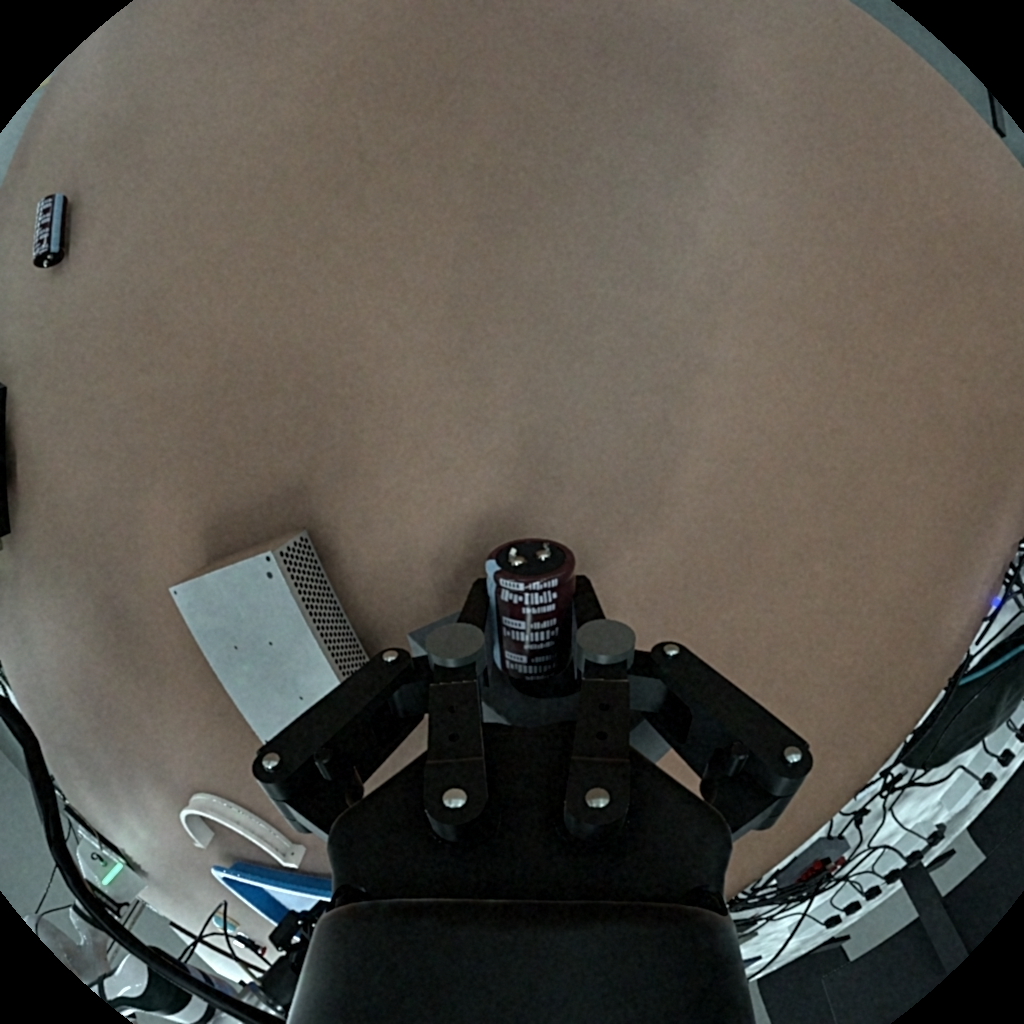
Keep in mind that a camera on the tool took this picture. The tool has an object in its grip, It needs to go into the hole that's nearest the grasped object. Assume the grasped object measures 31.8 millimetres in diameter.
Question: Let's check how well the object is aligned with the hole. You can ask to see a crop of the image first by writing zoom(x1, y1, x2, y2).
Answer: zoom(430, 520, 690, 780)
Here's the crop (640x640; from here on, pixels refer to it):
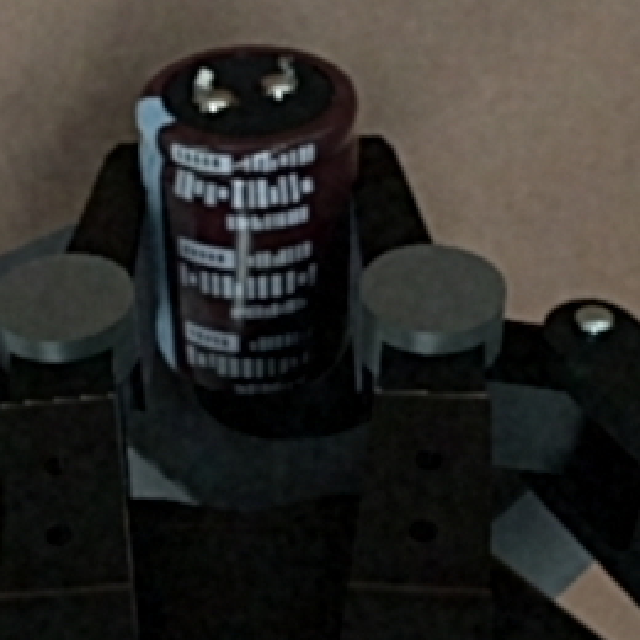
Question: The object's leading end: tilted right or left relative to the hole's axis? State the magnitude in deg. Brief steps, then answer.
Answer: Leading end at [254, 333]
50 mm back along its center line: [246, 67]
If it were straight, that would be at [208, 52]
The difference has a component of 36.3 px right
At about 6.96 px/mm, that's 36.3 / 6.96 = 5.2 mm
Its back end leans asin(5.2 / 50) = 6° that way, so its leading end points left
Answer: 6° left
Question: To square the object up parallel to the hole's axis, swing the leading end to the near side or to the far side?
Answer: near side
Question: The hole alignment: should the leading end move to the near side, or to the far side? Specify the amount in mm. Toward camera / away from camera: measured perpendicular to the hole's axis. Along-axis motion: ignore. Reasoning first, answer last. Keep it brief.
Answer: Leading end at [254, 333], hole at [304, 367]
Gap along the axis ≈ 4.8 mm
Pushed straight in, it lands at [258, 355]
Its miss has a component of 18.3 px to the far side
Scale that way ≈ 3.52 px/mm
Offset = 18.3 / 3.52 = 5.2 mm
Answer: 5.2 mm to the near side
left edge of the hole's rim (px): [194, 383]
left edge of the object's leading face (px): [159, 339]
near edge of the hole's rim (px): [317, 437]
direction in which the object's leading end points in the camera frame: [0.05, 0.92, 0.40]
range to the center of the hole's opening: 18.0 cm
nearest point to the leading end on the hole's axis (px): [301, 344]
